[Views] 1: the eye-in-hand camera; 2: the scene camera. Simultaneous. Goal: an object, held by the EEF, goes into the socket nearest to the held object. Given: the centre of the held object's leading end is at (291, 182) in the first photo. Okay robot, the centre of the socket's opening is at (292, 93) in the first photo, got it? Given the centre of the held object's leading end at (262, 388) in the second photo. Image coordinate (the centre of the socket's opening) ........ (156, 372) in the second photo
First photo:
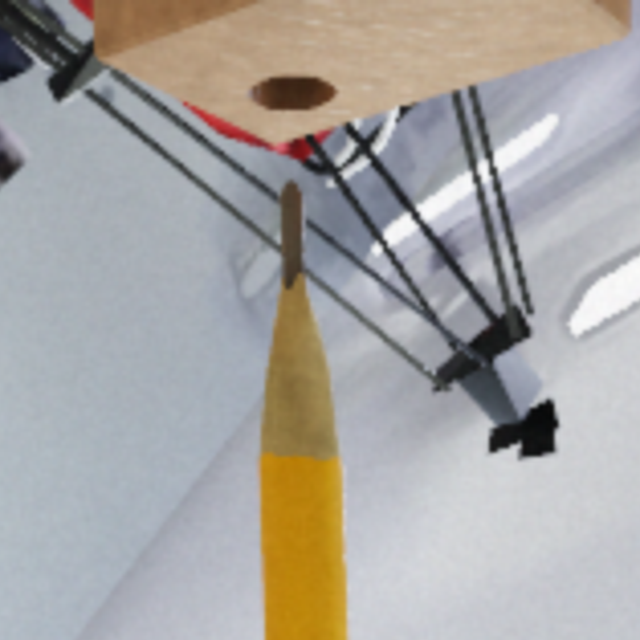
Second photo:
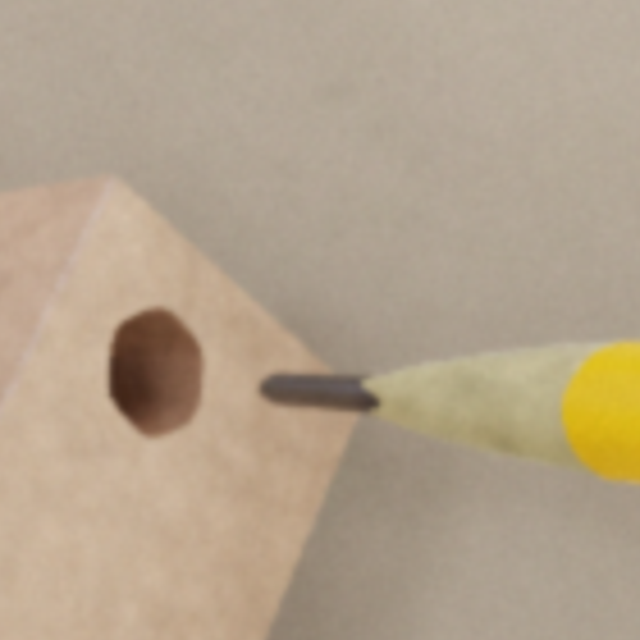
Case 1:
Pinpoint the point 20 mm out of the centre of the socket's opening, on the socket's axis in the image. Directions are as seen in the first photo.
(299, 315)
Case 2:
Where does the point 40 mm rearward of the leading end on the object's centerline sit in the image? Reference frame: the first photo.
(305, 620)
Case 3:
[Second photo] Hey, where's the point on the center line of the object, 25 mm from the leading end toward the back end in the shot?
(596, 409)
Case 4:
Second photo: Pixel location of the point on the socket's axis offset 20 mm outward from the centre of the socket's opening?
(388, 352)
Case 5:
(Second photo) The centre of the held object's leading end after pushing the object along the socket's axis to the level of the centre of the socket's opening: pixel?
(168, 395)
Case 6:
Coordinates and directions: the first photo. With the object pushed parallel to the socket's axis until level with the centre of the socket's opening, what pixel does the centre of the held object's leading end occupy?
(287, 86)
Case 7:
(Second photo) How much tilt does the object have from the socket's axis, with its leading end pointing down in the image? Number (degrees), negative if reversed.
-6
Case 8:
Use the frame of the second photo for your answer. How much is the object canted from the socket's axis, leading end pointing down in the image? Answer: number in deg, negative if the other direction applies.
-6
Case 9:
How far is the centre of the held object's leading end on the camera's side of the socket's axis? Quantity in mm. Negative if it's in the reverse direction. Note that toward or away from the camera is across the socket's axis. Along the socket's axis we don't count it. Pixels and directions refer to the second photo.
-0.9
